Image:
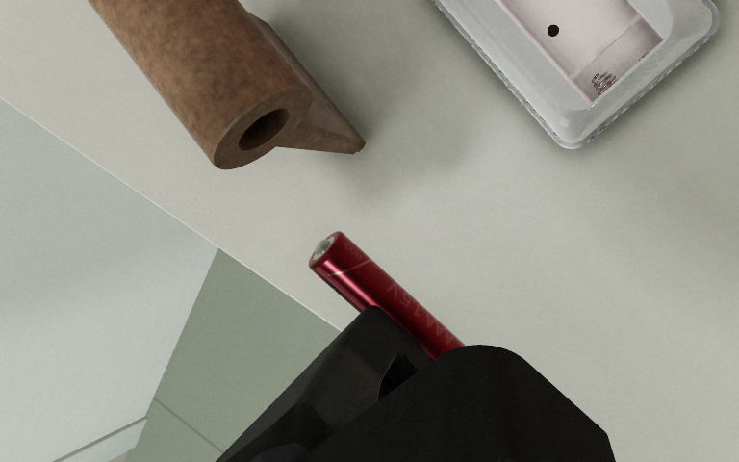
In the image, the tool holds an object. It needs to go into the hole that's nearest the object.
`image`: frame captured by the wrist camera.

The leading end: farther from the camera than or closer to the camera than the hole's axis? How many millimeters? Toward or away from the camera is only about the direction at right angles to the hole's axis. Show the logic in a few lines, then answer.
Leading end at x=319, y=244, hole at x=264, y=129
Gap along the axis ≈ 29.4 mm
Pushed straight in, it lands at x=236, y=138
Its miss has a component of 10.5 px closer to the camera
Scale that way ≈ 1.73 px/mm
Offset = 10.5 / 1.73 = 6.1 mm
Final answer: 6.1 mm closer

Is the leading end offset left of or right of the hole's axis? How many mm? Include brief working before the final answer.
Leading end at x=319, y=244, hole at x=264, y=129
Gap along the axis ≈ 29.4 mm
Pushed straight in, it lands at x=236, y=138
Its miss has a component of 27.3 px left
Scale that way ≈ 4.62 px/mm
Offset = 27.3 / 4.62 = 5.9 mm
Final answer: 5.9 mm left

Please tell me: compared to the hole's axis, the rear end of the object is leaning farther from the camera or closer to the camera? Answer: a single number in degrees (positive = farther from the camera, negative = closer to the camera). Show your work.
If it were straight, the object would be seen about 78° from end-on
It's seen about 104° from end-on
Its rear end leans 104 - 78 = 26° farther from the camera, so its leading end points closer to the camera
Final answer: +26

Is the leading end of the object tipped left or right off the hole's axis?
Left

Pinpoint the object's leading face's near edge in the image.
x=324, y=248

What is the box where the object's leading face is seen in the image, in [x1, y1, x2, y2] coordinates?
[303, 226, 336, 262]

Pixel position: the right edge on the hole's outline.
x=289, y=110

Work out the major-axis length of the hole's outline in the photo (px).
62

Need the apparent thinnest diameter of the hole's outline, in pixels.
23

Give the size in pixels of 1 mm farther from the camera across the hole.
1.7

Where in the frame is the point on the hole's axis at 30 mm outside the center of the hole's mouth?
x=347, y=234

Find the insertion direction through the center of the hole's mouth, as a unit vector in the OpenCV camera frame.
[-0.62, -0.77, 0.18]

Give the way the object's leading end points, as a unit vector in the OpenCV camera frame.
[-0.70, -0.65, -0.28]

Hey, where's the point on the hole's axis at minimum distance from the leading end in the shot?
x=345, y=231
